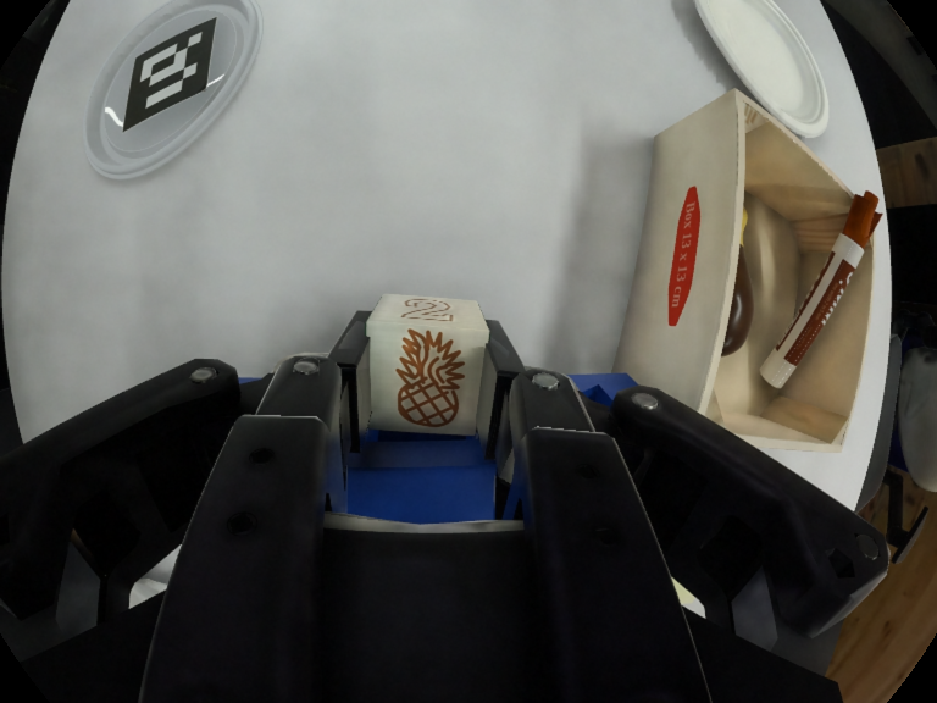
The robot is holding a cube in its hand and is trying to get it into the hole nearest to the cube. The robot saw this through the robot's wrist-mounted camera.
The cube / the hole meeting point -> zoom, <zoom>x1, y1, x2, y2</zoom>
<zoom>290, 300, 500, 510</zoom>
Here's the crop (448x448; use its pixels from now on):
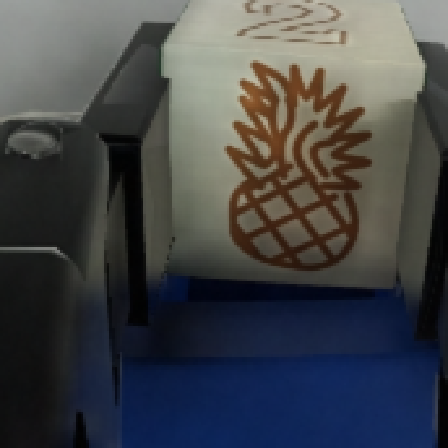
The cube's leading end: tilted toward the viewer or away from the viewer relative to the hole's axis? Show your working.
If it were straight, the cube would be seen about 58° from end-on
It's seen about 60° from end-on
Its rear end leans 60 - 58 = 2° away from the viewer, so its leading end points toward the viewer
=> toward
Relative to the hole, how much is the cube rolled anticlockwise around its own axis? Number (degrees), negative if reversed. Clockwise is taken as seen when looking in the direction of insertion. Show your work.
Across its leading end, its midline runs from (176, 218) to (387, 232)
Matched to the hole, that would run from (175, 220) to (387, 229)
So it's rolled about 3° clockwise
=> -3
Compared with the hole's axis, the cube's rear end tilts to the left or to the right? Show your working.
Leading end at (282, 225)
20 mm back along its center line: (291, 90)
If it were straight, that would be at (280, 91)
The difference has a component of 10.6 px to the right
At about 7.8 px/mm, that's 10.6 / 7.8 = 1.4 mm
Its rear end leans asin(1.4 / 20) = 4° that way, so its leading end points to the left
=> right
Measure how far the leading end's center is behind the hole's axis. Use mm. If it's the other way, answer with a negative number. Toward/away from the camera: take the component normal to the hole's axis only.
-0.1
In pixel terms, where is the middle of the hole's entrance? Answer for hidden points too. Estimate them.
(279, 235)
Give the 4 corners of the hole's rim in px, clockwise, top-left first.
(181, 184), (374, 182), (403, 297), (159, 301)
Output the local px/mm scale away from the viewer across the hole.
3.8
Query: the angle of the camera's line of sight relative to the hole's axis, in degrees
58
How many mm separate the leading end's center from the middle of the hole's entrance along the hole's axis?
1.7 mm
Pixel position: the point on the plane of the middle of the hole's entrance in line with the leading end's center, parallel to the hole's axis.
(282, 236)
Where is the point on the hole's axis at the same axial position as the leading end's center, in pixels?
(279, 225)
